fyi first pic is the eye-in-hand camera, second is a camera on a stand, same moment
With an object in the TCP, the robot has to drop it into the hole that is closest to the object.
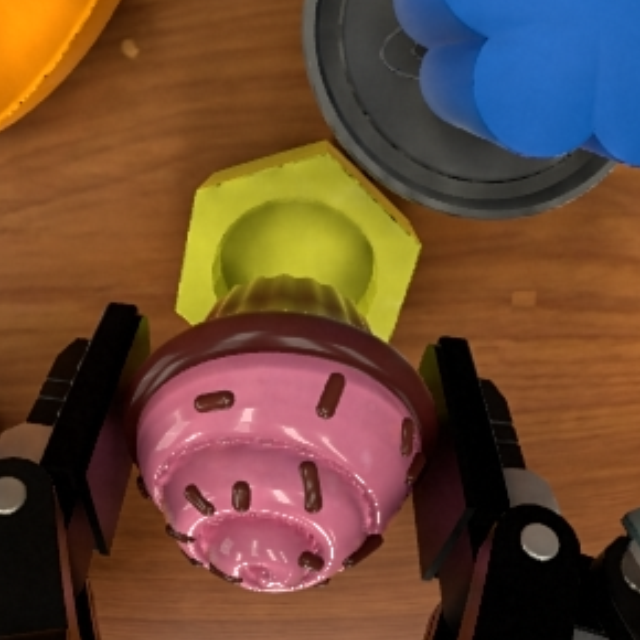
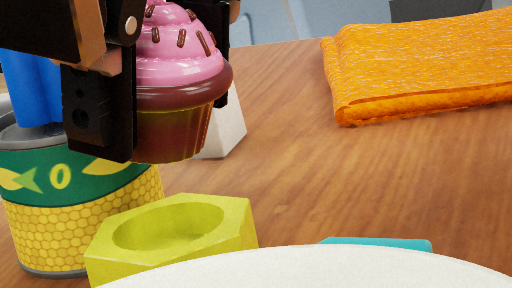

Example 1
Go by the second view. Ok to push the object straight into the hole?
Not yet. Swing the object's rear end 11° left and 6° away from the camera, pivoting on its leading end. Shift the object 1.8 mm left and 1.3 mm away from the camera. Then guide it straight in.
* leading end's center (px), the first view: (286, 342)
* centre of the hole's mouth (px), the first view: (294, 278)
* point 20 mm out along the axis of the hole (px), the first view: (290, 312)
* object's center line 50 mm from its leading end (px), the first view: (270, 574)
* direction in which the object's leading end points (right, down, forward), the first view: [0.03, -0.66, 0.75]
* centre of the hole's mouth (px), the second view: (168, 225)
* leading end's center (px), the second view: (155, 146)
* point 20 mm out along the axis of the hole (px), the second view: (156, 172)
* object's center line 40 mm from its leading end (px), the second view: (154, 32)
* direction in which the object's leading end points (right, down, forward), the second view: [-0.03, 0.92, 0.38]
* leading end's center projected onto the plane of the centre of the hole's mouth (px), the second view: (173, 225)
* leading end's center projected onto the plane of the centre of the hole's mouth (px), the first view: (293, 287)

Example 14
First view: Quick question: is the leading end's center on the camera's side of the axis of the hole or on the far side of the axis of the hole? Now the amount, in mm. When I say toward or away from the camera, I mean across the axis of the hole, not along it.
far side, 2.2 mm

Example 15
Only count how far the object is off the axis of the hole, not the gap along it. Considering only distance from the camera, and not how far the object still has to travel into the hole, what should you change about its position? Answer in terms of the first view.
Move it closer to the camera
